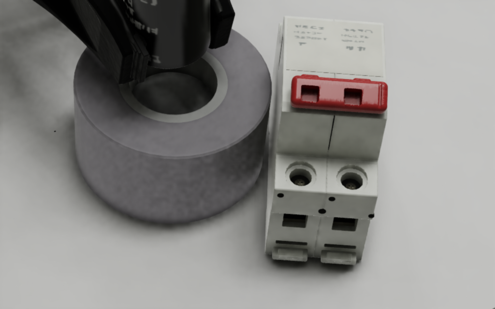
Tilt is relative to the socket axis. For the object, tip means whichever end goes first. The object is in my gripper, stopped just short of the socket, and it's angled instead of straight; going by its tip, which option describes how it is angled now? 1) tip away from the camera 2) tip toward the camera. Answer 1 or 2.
2

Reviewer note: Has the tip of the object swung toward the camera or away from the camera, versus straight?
The tip has swung 1.7° toward the camera.

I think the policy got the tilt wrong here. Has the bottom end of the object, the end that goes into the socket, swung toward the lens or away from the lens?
toward

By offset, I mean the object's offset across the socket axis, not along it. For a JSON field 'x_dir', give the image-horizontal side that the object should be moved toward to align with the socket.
right

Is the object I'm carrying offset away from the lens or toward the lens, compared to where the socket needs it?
It's offset away from the lens.

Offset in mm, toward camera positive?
-1.1 mm

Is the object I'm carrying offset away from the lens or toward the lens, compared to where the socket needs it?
It's offset away from the lens.

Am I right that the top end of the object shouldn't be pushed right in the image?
No

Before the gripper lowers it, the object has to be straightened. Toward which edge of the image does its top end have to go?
Right
